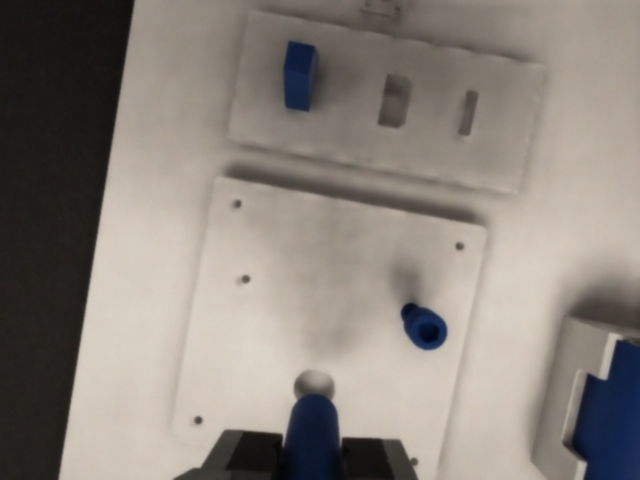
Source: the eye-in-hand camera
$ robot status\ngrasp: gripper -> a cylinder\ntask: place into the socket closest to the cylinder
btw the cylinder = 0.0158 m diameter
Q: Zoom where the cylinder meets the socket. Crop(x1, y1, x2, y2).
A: crop(200, 270, 410, 480)
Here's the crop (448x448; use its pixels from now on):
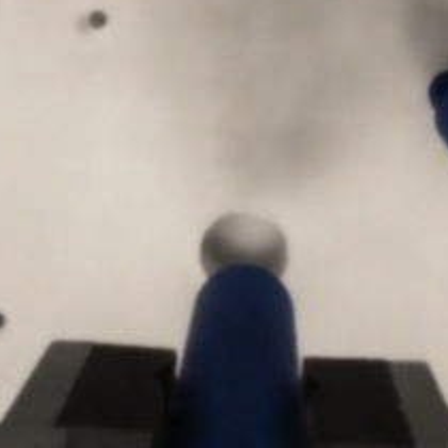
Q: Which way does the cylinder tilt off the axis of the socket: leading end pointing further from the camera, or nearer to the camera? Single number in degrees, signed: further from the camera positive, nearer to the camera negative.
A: +7
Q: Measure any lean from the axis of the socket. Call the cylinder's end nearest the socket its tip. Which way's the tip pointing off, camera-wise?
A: Away from the camera.
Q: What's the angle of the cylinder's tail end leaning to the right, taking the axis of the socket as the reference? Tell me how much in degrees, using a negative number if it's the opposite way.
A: -1
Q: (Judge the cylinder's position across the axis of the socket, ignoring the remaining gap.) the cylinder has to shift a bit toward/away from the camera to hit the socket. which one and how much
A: away, 2.1 mm
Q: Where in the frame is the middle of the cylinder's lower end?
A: (243, 315)
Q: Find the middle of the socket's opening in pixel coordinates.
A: (244, 253)
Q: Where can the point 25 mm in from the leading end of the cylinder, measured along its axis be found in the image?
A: (235, 427)
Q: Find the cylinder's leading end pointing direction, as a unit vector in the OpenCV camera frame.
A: [0.02, 0.08, 1.00]
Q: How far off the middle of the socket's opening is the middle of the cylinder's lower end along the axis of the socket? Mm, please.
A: 21.3 mm
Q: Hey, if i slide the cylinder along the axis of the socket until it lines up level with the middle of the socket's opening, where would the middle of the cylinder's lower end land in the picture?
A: (247, 243)
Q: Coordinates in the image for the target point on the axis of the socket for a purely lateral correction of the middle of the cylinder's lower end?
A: (240, 328)
